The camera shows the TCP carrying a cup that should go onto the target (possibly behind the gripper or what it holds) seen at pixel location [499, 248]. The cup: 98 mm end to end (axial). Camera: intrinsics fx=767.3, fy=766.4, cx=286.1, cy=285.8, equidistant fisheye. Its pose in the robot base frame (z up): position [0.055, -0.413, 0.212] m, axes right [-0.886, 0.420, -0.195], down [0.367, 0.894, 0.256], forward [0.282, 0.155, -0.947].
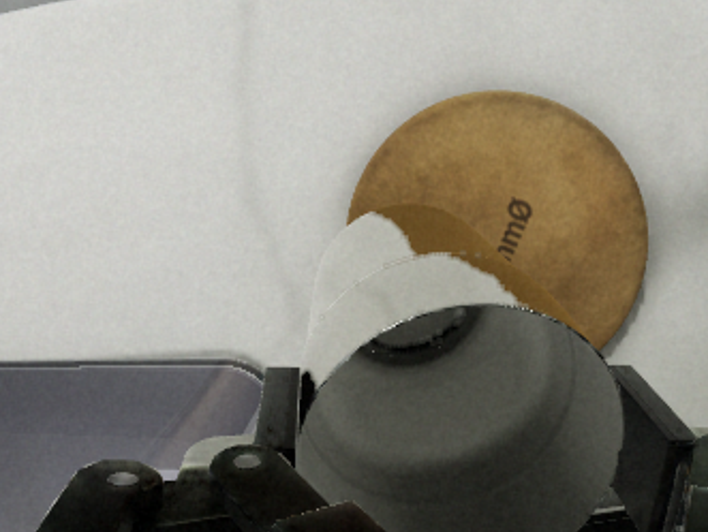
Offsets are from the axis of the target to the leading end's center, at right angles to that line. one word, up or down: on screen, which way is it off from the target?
down

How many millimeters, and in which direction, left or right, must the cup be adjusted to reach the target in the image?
30.1 mm, right

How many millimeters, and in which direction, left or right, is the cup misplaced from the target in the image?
30.1 mm, left

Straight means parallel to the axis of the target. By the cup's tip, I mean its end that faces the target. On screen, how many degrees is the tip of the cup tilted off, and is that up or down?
6°, up

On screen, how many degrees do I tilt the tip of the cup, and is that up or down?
6°, down

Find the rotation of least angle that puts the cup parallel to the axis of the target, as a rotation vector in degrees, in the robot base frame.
[10, 7, 0]

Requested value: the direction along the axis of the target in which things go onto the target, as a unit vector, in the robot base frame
[0.00, 0.00, -1.00]

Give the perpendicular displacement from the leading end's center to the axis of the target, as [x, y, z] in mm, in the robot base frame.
[-31.8, 3.1, 0.0]

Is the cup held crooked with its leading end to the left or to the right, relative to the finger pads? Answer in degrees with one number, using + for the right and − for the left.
-1

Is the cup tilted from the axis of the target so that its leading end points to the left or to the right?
Left

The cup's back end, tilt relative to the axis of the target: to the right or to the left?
Right

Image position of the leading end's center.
x=403, y=284

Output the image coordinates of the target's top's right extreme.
x=648, y=256

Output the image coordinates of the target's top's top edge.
x=506, y=91

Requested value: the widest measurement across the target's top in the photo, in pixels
303 px

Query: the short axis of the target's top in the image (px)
298 px

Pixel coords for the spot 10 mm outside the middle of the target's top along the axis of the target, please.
x=501, y=255

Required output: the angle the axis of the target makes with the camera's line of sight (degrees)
13°

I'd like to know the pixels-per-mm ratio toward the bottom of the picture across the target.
3.1

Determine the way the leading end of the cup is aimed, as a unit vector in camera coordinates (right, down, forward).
[0.01, -0.36, 0.93]

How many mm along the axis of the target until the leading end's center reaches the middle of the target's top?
Hard to tell when looking along the axis: about 0 to 13 mm. A look from the side would settle it.

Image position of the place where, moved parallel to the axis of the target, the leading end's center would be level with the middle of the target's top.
x=404, y=276

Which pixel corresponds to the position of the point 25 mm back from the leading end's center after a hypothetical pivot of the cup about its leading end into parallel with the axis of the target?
x=398, y=307

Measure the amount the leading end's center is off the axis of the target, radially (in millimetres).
31.9 mm
